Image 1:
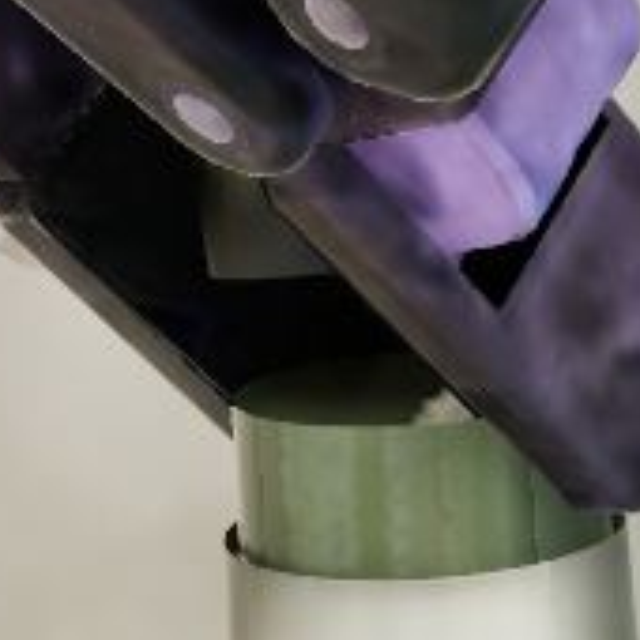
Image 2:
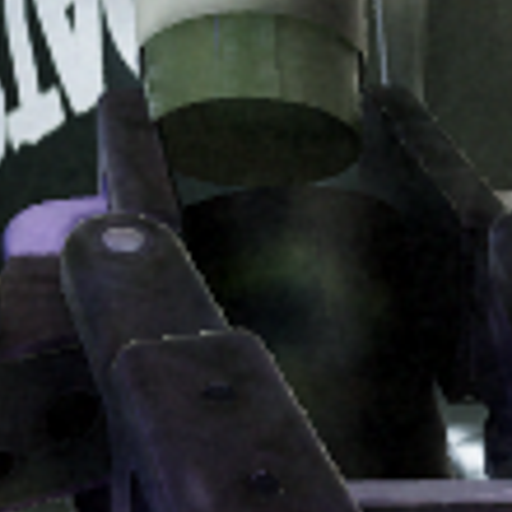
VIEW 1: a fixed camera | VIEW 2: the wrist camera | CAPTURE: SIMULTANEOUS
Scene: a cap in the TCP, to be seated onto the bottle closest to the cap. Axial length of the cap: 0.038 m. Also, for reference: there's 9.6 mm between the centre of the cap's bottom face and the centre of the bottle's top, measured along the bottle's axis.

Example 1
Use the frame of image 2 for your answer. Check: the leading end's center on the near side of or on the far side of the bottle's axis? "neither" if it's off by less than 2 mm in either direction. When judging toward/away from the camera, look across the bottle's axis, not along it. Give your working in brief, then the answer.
Image 2: leading end at (276, 235), bottle at (251, 145)
Image 1: leading end at (414, 246), bottle at (416, 385)
Let g be the gap along the axis, d the offset away from image 2's camera, and s the offset to the right in image 2
s ≈ 2.6 mm
In image 2 it looks 10.3 mm out along the axis: 0.92 g + 0.4 d = 10.3
In image 1 it looks 0.6 mm across the axis (right is positive): 0.67 d - 0.75 s = 0.6
Solving: g = 9.5 mm, d = 3.8 mm
Answer: far side
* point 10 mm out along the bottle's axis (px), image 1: (407, 250)
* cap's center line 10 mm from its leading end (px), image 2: (288, 322)
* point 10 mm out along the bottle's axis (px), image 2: (253, 226)
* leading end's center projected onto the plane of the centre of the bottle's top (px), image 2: (272, 158)
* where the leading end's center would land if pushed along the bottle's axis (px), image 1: (422, 373)
